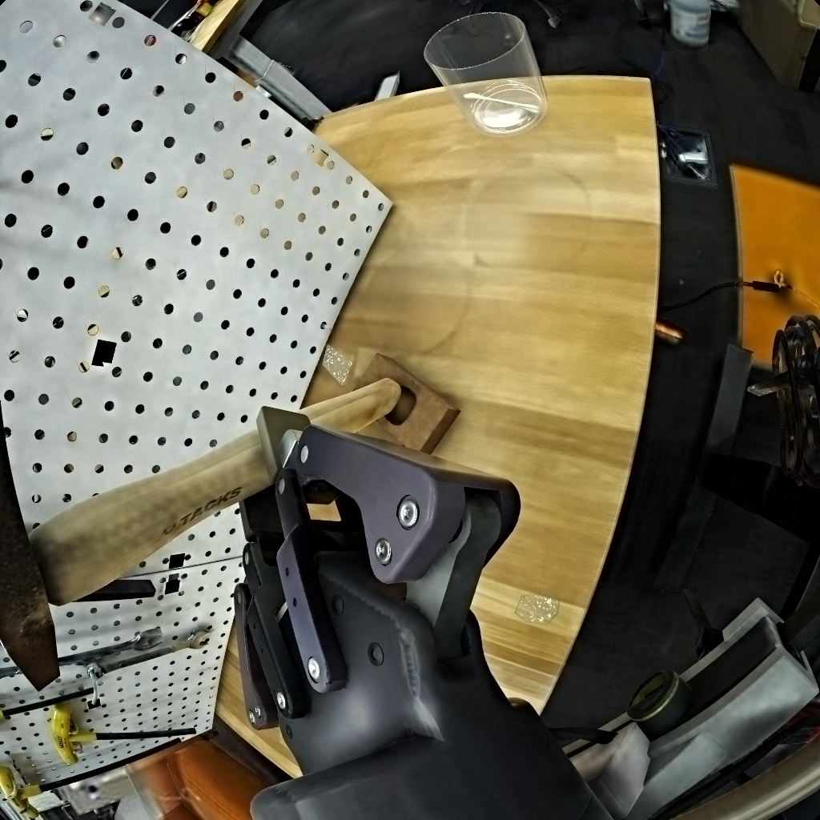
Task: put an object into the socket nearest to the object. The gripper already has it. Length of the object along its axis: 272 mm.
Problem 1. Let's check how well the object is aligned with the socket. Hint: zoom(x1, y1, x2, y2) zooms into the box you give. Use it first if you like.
zoom(250, 300, 440, 490)
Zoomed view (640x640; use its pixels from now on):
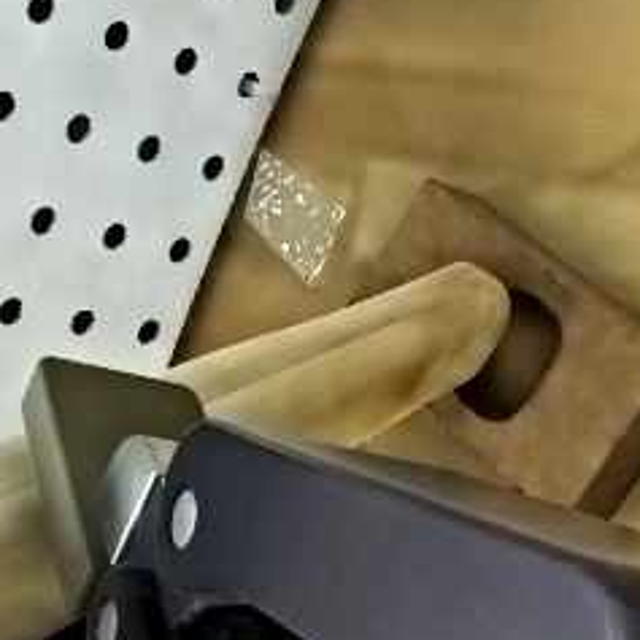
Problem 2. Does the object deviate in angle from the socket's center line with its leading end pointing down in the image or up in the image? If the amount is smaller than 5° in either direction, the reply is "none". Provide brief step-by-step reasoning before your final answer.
Leading end at (460, 322)
50 mm back along its center line: (369, 366)
If it were straight, that would be at (324, 295)
The difference has a component of 60.8 px down in the image
At about 5.31 px/mm, that's 60.8 / 5.31 = 11.5 mm
Its rear end leans asin(11.5 / 50) = 13° that way, so its leading end points up in the image
Final answer: up
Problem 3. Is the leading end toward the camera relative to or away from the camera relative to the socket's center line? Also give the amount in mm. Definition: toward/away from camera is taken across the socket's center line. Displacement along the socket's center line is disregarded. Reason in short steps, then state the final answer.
Leading end at (460, 322), socket at (505, 355)
Gap along the axis ≈ 12.2 mm
Pushed straight in, it lands at (487, 328)
Its miss has a component of 21.7 px away from the camera
Scale that way ≈ 3.79 px/mm
Offset = 21.7 / 3.79 = 5.7 mm
Final answer: away, 5.7 mm
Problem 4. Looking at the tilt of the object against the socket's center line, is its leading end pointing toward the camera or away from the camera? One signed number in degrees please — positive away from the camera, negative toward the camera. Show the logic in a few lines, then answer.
Leading end at (460, 322)
50 mm back along its center line: (369, 366)
If it were straight, that would be at (324, 295)
The difference has a component of 48.5 px toward the camera
At about 4.26 px/mm, that's 48.5 / 4.26 = 11.4 mm
Its rear end leans asin(11.4 / 50) = 13° that way, so its leading end points away from the camera
Final answer: 13
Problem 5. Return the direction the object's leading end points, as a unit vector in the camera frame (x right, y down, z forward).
[0.28, -0.19, 0.94]
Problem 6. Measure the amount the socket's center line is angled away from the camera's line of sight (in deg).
30°
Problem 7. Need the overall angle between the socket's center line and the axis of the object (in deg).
19°
